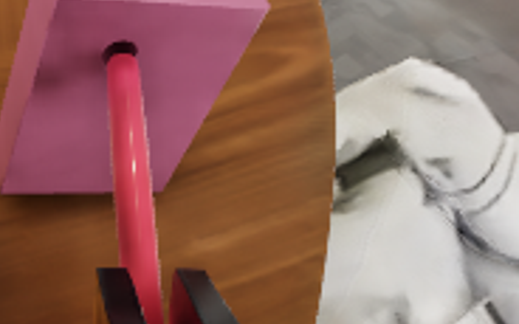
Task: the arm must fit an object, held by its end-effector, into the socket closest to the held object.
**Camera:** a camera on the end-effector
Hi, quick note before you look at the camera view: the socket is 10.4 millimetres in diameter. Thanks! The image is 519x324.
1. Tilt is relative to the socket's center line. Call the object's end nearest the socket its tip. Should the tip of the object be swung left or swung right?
It should be swung left.
